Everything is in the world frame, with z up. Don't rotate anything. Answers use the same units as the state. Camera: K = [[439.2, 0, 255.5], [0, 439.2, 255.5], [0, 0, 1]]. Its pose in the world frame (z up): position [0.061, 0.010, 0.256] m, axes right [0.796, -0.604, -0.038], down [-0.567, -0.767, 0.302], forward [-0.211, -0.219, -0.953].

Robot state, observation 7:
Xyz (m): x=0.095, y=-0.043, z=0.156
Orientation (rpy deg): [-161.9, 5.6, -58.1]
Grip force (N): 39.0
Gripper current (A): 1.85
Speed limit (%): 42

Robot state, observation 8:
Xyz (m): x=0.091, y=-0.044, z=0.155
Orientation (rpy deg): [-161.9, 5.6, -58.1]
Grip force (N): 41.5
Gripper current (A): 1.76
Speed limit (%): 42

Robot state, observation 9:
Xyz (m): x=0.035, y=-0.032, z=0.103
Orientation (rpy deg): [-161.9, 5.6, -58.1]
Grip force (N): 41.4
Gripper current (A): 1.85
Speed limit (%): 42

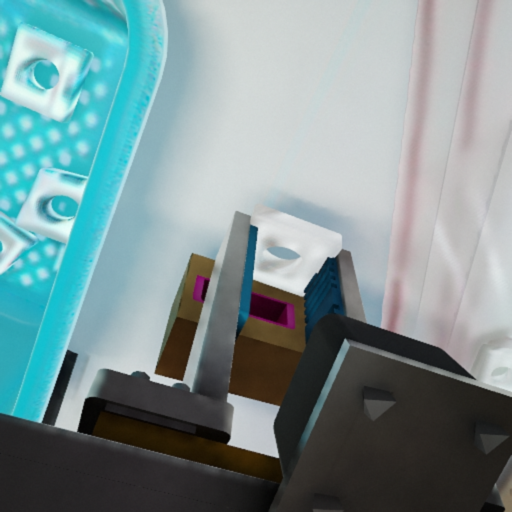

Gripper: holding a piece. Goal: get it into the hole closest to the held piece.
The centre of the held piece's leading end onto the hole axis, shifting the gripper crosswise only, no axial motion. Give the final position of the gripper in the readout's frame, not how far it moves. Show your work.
Now at x=0.035, y=-0.032, z=0.103
Move by x=-0.001, y=0.004, z=-0.003
x: 0.035 - 0.001 = 0.034
y: -0.032 + 0.004 = -0.028
z: 0.103 - 0.003 = 0.100
=> x=0.034, y=-0.028, z=0.100
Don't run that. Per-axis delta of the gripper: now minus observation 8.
x=-0.056, y=0.012, z=-0.052
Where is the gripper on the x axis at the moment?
0.035
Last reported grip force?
41.4 N
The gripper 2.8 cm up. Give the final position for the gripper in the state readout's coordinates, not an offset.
x=0.035, y=-0.032, z=0.131
